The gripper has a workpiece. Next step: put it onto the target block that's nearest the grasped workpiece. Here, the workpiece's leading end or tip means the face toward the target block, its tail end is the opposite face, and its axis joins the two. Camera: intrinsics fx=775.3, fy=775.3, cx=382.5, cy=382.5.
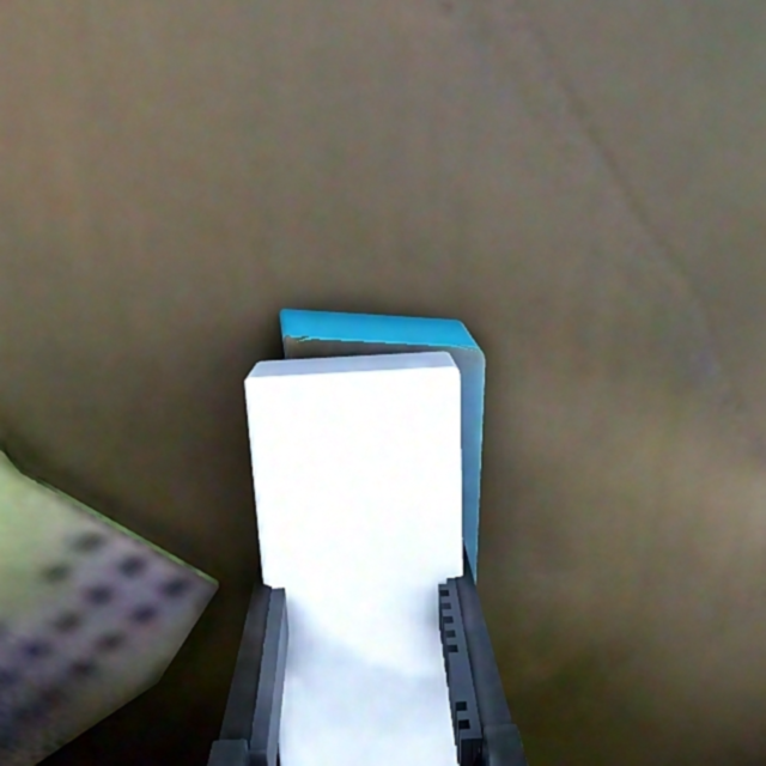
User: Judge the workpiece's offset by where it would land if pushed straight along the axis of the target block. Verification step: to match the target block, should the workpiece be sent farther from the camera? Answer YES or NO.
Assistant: YES
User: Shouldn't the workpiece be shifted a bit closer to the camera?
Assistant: No
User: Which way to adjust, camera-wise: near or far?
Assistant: Far.
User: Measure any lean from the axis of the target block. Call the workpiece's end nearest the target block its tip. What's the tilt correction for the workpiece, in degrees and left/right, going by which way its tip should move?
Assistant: 5° left
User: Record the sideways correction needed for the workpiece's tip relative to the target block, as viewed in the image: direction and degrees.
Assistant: Left, 5°
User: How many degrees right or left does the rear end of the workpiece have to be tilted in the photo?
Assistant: 5° right.
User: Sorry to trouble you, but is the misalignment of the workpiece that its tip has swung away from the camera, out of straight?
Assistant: Yes
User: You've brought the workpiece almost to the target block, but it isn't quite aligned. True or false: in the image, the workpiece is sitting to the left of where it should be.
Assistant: True
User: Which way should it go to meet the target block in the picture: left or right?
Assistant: Right
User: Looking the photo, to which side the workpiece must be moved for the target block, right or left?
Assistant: Right
